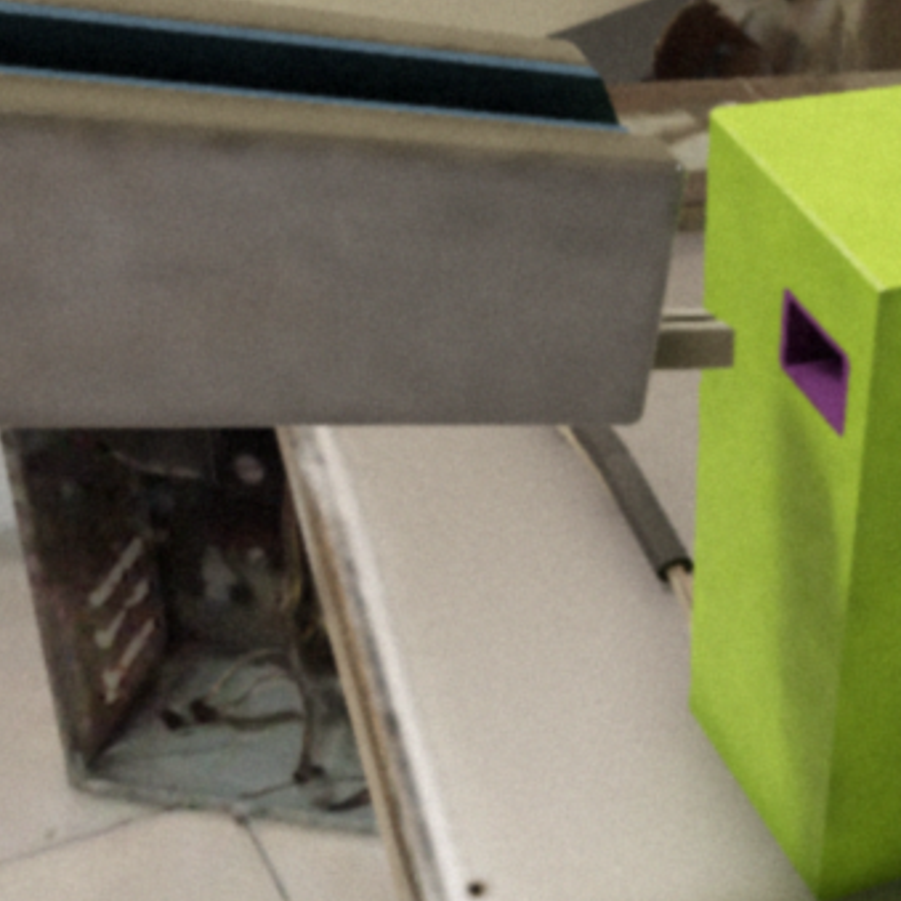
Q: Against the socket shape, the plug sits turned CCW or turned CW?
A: CCW
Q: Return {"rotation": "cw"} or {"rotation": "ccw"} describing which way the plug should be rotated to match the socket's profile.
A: {"rotation": "cw"}
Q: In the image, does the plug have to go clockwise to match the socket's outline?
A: Yes.
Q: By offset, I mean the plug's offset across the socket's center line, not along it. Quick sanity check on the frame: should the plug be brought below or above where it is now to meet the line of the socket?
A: Below
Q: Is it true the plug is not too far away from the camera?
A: No
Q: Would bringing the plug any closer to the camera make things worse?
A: No
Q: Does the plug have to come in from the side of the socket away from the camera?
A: Yes
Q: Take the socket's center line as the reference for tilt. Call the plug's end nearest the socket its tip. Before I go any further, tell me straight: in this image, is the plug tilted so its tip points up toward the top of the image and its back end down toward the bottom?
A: No
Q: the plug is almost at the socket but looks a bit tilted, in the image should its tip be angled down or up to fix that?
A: its tip should be angled up.
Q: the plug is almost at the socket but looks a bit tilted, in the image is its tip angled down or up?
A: its tip is angled down.
